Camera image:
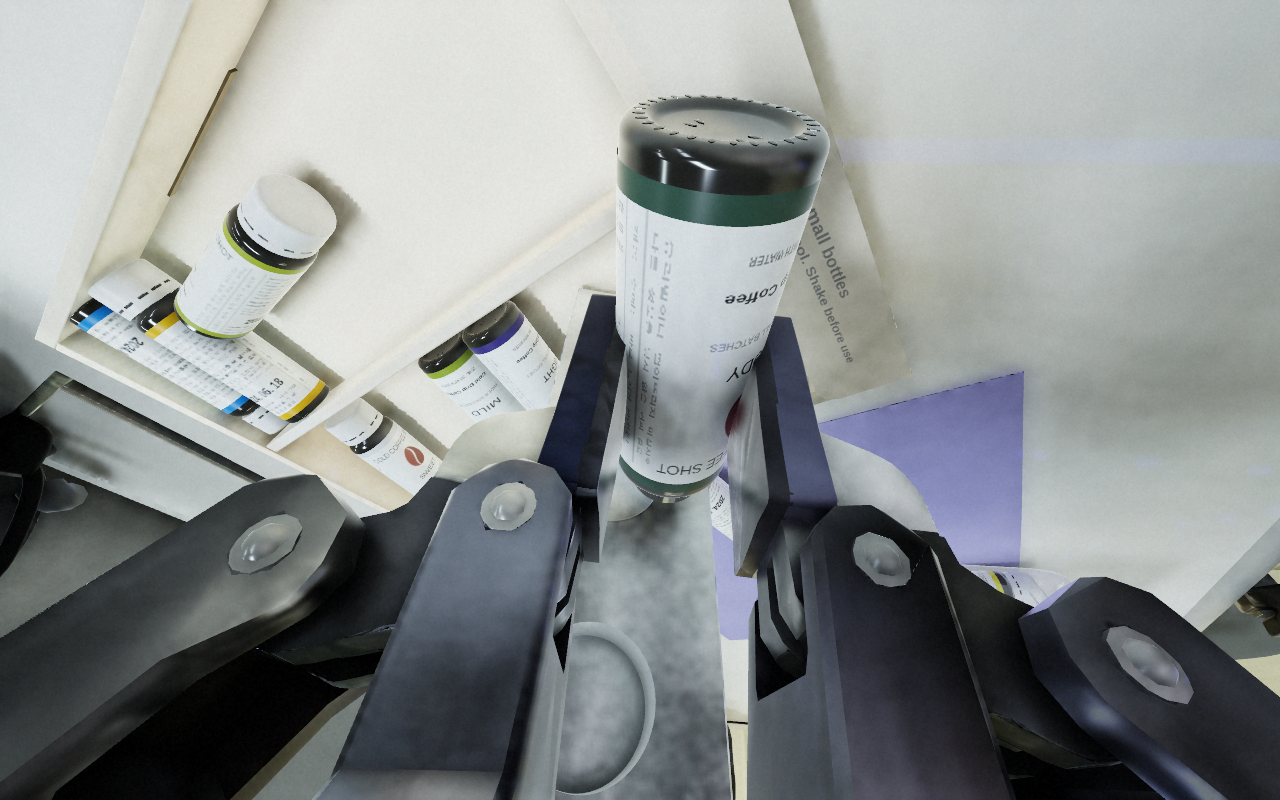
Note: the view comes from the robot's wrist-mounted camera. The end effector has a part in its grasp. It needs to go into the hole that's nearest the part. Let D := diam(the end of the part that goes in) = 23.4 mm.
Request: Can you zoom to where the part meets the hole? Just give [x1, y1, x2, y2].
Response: [400, 0, 1050, 650]
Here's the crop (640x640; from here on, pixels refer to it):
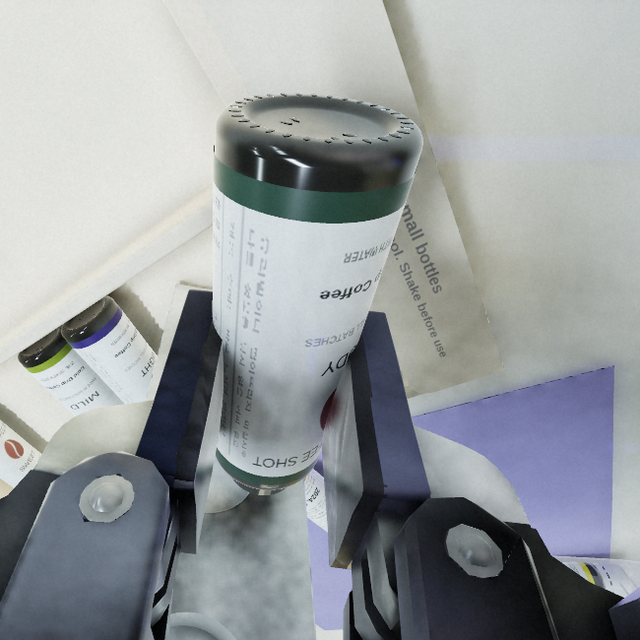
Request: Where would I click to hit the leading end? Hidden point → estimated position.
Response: [261, 464]
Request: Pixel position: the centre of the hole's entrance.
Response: [207, 467]
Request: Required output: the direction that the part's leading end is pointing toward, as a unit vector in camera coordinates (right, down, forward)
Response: [-0.05, 0.68, 0.73]
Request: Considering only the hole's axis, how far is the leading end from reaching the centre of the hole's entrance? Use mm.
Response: 7.1 mm
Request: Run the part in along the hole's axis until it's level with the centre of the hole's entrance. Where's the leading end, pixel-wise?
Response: [255, 480]
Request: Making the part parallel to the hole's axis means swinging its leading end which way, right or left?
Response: Left
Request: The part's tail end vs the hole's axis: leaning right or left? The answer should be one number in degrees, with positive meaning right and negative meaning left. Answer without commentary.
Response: -7
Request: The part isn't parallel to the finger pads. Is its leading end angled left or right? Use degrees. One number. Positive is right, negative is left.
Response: 0
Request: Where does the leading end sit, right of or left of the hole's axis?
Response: Right
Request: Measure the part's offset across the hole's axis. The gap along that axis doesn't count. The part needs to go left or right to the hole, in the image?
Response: Left
